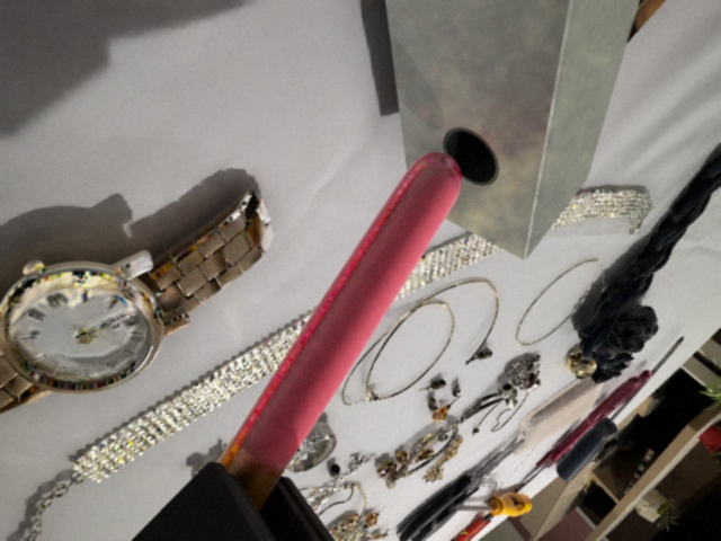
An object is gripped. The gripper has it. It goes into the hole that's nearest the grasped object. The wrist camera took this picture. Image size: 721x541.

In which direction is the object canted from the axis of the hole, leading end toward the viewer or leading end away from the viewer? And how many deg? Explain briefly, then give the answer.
If it were straight, the object would be seen about 56° from end-on
It's seen about 64° from end-on
Its back end leans 64 - 56 = 8° away from the viewer, so its leading end points toward the viewer
Answer: 8° toward
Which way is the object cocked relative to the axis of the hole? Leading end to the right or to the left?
Left
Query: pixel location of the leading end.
(448,159)
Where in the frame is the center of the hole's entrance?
(470,157)
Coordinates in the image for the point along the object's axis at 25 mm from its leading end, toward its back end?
(386,255)
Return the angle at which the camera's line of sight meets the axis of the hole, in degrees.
55
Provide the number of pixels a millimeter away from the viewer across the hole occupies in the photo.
2.8
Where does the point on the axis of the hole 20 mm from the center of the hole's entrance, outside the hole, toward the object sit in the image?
(414,221)
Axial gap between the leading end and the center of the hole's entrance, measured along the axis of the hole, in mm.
3.8 mm
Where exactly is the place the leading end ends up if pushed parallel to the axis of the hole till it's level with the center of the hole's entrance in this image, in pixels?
(459,147)
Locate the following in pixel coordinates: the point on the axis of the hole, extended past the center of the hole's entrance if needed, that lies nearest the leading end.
(460,169)
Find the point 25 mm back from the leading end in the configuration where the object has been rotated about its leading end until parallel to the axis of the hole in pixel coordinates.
(375,240)
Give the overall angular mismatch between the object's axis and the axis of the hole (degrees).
11
